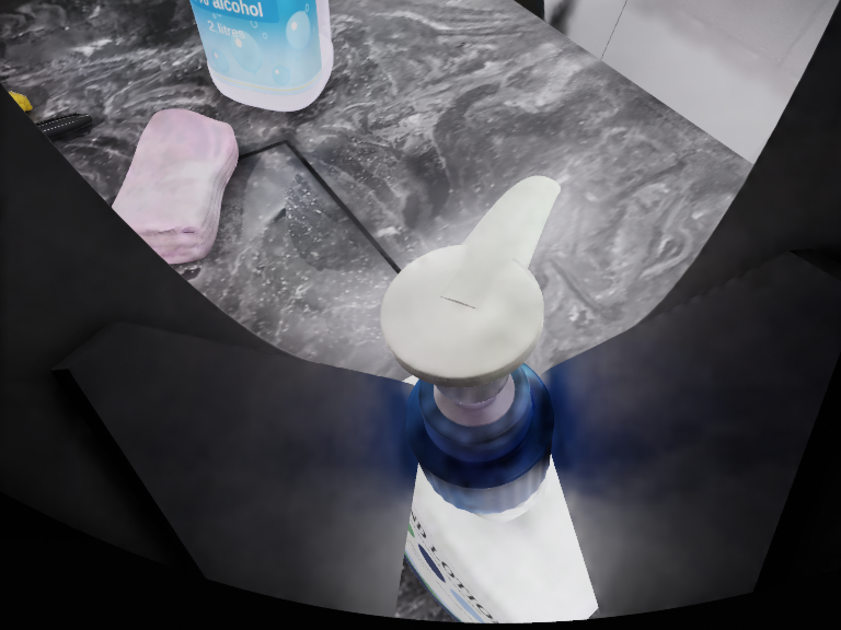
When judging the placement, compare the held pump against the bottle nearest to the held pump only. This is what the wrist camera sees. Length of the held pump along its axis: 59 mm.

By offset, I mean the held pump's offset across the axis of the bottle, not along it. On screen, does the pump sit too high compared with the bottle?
No
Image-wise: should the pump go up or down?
Up
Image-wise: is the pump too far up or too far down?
Too far down
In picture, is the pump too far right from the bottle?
No
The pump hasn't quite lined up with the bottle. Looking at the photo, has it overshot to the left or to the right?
It has overshot to the left.
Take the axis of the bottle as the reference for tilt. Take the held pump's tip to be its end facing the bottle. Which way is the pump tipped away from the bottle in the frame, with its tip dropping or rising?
dropping
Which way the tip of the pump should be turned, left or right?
It should be turned to the left.
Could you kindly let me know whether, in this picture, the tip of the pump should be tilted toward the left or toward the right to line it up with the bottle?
The tip should be tilted toward the left.
